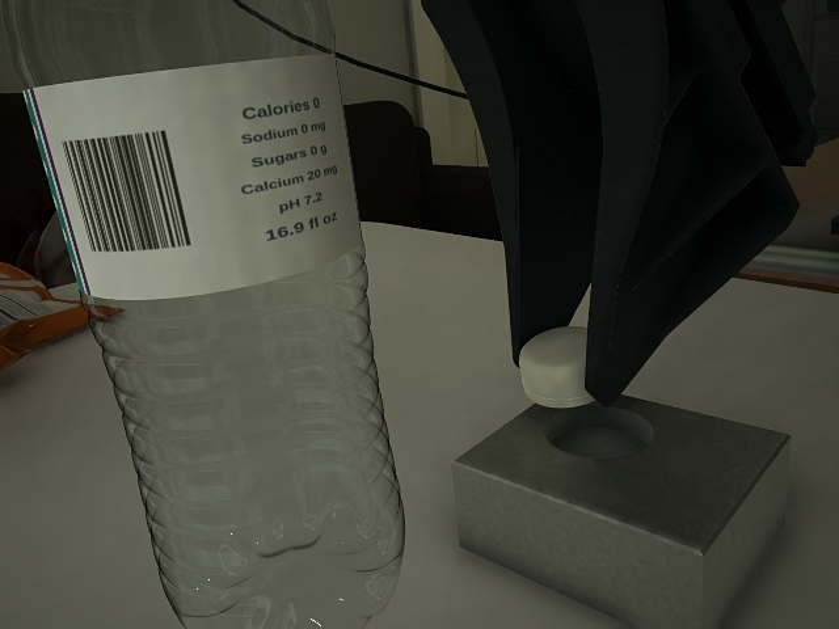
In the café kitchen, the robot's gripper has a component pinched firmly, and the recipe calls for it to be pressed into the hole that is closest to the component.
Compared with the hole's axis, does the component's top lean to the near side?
Yes
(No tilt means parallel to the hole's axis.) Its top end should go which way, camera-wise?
Away from the camera.
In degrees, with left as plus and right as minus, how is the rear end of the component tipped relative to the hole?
+7°
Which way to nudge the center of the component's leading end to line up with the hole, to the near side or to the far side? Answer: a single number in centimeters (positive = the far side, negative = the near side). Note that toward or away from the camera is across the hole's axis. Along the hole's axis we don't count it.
-1.88
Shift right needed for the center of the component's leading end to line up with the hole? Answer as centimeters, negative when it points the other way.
0.78
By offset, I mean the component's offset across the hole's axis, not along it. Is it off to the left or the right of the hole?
left
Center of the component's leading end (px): x=569, y=380
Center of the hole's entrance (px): x=597, y=430
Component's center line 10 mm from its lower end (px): x=563, y=353
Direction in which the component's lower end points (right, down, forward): [0.25, 0.87, 0.43]
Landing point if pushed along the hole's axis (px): x=569, y=400
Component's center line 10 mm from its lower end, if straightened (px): x=568, y=351
